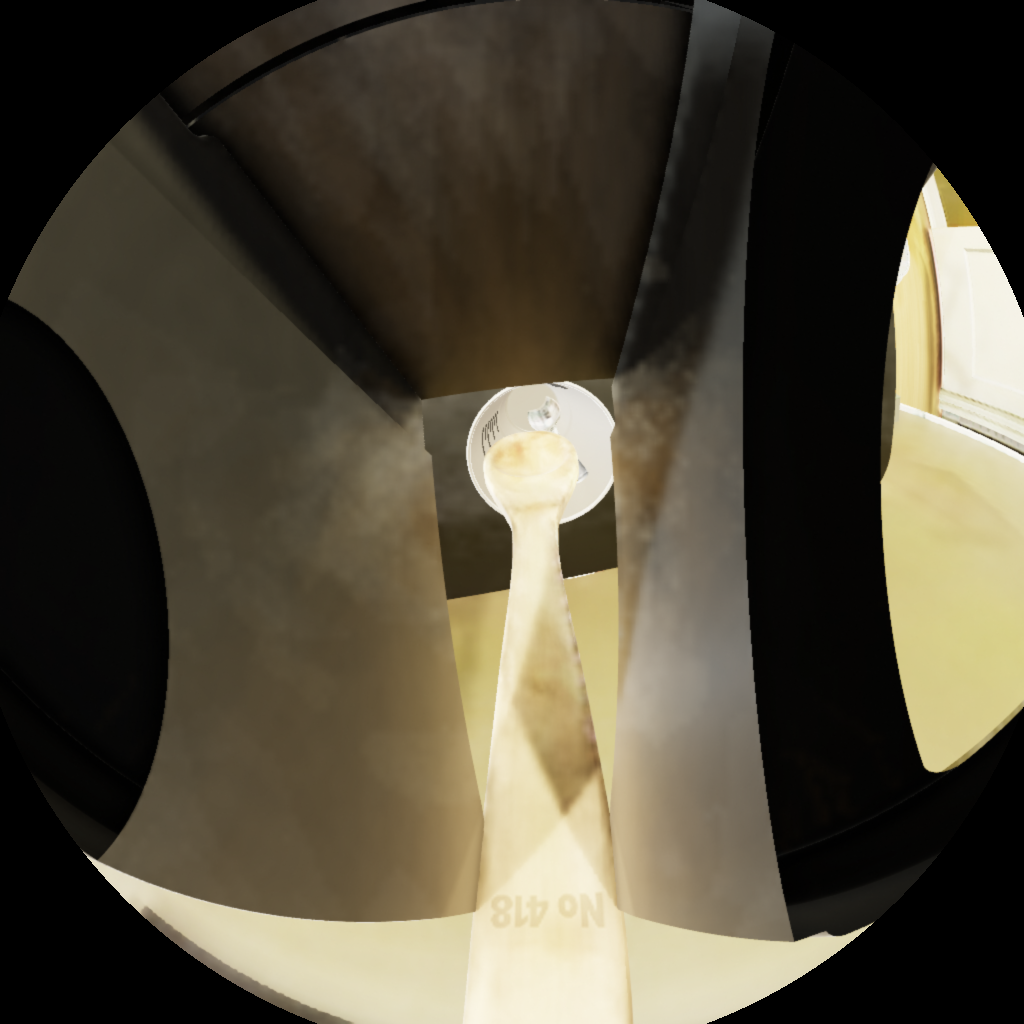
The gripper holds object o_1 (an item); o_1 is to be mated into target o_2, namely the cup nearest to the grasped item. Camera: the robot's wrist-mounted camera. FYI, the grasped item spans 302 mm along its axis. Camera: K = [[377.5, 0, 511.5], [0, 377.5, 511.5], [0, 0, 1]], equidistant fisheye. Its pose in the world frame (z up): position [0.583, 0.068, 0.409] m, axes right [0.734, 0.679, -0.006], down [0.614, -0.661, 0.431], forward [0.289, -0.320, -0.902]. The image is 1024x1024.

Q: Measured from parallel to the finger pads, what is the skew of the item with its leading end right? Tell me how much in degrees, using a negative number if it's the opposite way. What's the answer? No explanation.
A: -1

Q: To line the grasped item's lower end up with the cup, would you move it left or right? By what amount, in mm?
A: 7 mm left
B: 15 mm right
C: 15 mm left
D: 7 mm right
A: D

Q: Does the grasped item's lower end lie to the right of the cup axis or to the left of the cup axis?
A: left
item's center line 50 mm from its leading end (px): [529, 465]

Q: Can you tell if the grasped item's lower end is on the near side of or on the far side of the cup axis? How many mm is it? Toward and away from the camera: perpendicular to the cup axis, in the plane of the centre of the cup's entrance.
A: near side, 17 mm

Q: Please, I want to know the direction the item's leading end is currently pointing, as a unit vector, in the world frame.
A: [-0.01, 0.04, -1.00]
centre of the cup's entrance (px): [544, 456]

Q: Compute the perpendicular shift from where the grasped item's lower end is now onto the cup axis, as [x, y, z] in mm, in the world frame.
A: [18.5, -3.9, 0.0]

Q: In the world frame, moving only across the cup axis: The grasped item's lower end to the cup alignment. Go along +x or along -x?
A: +x
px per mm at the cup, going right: 1.6
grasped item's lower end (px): [528, 436]
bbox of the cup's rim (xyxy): [469, 382, 617, 523]

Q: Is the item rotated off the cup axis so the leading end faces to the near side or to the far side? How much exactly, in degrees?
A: near side, 2°

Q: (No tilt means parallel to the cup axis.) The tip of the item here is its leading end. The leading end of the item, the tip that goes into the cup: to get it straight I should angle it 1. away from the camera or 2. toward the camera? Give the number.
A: 1

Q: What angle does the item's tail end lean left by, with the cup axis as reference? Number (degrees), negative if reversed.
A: 1
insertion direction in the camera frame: [0.01, -0.43, 0.90]
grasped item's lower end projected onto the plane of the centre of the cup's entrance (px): [527, 432]
